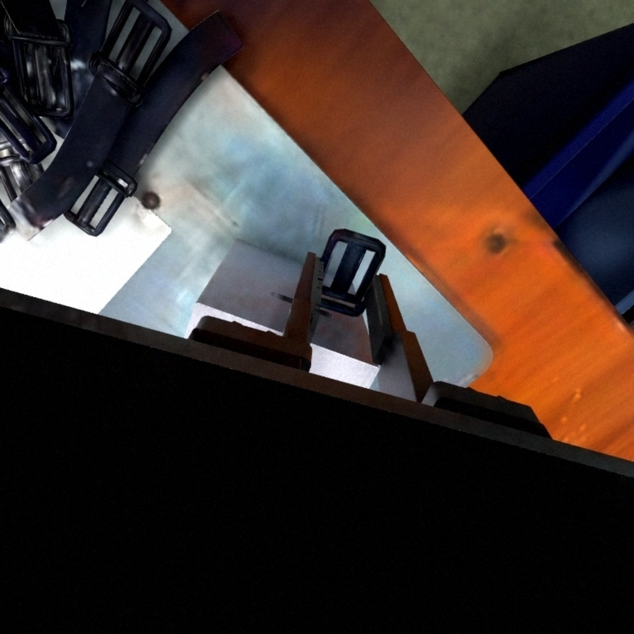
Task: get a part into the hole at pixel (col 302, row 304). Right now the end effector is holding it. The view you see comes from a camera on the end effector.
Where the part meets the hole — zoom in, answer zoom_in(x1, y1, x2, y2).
zoom_in(280, 160, 460, 340)
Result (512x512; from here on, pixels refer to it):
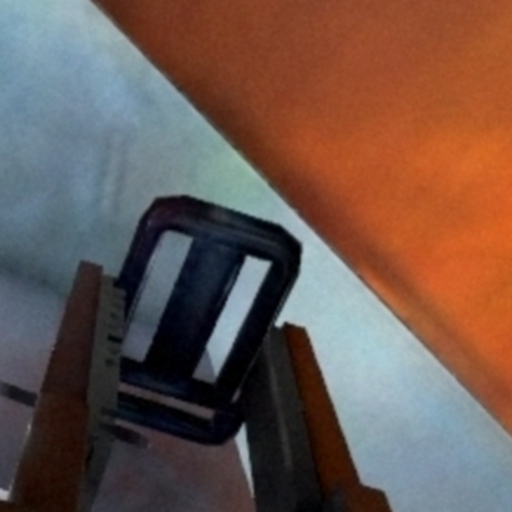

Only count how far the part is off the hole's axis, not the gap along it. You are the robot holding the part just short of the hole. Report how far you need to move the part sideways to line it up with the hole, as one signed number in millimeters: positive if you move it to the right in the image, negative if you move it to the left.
-12.8 mm

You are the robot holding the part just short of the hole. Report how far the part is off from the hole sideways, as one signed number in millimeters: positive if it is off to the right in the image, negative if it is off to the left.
+12.8 mm

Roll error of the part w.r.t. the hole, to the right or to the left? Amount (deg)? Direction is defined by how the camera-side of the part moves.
Left, 2°

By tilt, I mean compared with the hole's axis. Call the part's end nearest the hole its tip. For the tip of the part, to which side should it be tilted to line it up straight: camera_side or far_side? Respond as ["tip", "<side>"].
["tip", "camera_side"]

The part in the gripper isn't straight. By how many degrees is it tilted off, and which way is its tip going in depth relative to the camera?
25°, tip away from the camera

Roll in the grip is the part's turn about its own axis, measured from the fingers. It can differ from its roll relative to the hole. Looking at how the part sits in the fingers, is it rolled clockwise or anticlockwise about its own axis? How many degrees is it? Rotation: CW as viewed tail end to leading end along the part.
Clockwise, 1°

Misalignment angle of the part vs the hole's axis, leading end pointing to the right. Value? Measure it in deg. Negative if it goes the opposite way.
2

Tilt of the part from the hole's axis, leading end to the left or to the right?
Right
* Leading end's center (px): (143, 423)
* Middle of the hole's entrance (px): (63, 411)
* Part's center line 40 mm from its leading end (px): (224, 235)
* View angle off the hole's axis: 70°
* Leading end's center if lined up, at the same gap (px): (71, 392)
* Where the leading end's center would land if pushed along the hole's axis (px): (134, 442)
